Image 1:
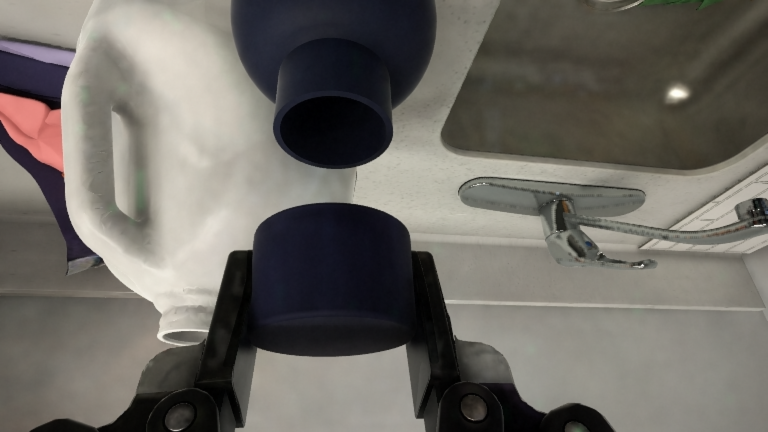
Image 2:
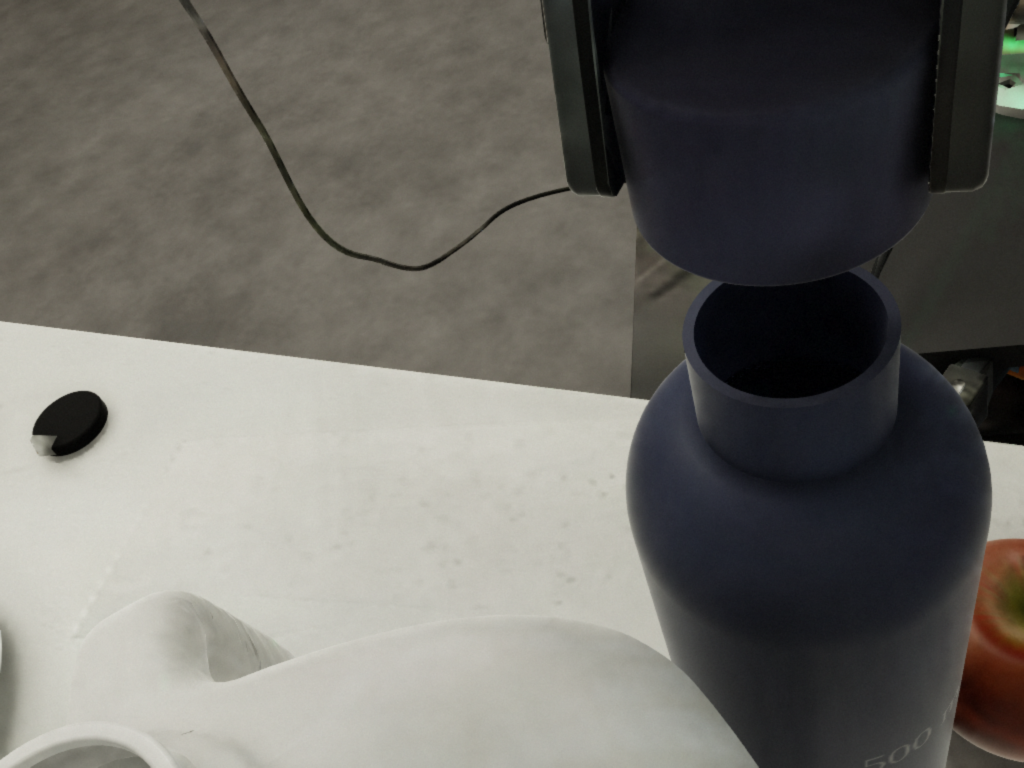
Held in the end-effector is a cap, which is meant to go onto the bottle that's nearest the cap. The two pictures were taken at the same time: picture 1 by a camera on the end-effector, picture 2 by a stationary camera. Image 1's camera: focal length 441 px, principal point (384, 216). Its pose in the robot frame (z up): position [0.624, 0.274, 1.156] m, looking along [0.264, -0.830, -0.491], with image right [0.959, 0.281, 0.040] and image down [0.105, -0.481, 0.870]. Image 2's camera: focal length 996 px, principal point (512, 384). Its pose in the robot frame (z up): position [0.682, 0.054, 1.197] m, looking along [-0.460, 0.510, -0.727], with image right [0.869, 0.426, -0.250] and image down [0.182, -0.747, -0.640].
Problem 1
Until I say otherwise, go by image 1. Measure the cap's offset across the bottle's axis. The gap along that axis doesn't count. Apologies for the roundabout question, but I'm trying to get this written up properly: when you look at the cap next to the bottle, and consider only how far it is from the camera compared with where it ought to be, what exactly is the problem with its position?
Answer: It's too far from the camera

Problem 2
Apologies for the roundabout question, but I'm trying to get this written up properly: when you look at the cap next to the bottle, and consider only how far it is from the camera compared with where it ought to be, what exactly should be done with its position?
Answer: Move it closer to the camera

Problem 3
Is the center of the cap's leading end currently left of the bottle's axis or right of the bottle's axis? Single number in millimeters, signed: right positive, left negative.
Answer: +1

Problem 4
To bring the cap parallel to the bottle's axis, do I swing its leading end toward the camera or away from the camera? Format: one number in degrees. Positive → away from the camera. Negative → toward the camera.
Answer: 0

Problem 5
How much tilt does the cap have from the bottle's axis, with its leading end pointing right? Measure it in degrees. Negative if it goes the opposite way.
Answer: 0
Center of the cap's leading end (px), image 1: (333, 239)
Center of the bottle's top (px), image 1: (333, 134)
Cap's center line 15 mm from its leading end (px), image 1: (333, 291)
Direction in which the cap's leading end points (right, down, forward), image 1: [-0.05, -0.87, 0.48]
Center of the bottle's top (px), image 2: (788, 325)
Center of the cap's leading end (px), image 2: (777, 186)
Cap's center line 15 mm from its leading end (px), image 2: (771, 98)
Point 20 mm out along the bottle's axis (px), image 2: (782, 239)
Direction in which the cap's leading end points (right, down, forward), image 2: [0.25, 0.63, 0.73]
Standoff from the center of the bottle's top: 34 mm
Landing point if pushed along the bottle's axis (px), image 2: (788, 343)
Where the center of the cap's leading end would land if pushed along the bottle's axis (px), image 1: (335, 142)
